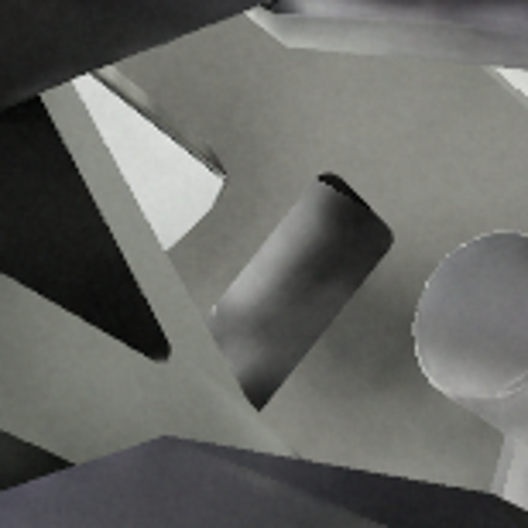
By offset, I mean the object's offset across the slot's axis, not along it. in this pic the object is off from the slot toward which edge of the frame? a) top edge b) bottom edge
a
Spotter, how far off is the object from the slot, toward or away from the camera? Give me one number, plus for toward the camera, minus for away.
-4.5 mm
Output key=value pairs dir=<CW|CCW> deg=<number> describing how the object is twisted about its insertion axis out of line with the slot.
dir=CW deg=9
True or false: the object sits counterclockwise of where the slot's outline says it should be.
False.
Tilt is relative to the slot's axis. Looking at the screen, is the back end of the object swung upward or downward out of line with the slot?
upward
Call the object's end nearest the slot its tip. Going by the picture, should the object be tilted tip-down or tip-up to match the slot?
tip-up
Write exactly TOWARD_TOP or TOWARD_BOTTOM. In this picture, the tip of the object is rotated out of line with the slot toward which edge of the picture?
TOWARD_BOTTOM
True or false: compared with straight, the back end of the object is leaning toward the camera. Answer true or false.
false
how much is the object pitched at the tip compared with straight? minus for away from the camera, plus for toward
+3°
